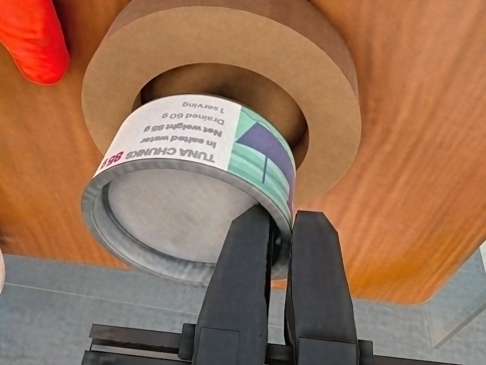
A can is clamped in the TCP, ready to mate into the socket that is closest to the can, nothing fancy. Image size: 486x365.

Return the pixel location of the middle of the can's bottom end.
(205, 165)

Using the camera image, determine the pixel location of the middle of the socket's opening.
(219, 138)

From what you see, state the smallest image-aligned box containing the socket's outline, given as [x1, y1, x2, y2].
[131, 63, 309, 194]

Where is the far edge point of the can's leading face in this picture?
(194, 217)

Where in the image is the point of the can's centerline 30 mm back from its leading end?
(187, 232)

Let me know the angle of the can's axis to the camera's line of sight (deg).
47 degrees

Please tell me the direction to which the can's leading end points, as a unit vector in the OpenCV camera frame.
[0.14, -0.73, 0.67]

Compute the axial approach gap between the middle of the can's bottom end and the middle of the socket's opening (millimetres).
15 mm

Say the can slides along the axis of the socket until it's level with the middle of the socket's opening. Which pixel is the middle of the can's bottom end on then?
(212, 138)

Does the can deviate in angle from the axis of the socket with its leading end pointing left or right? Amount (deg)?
Right, 2 degrees

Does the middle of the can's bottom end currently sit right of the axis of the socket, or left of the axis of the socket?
Left

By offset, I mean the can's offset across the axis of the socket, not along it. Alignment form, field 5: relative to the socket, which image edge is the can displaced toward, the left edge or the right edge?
Left edge

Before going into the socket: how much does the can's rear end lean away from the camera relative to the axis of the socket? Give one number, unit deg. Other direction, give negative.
-2
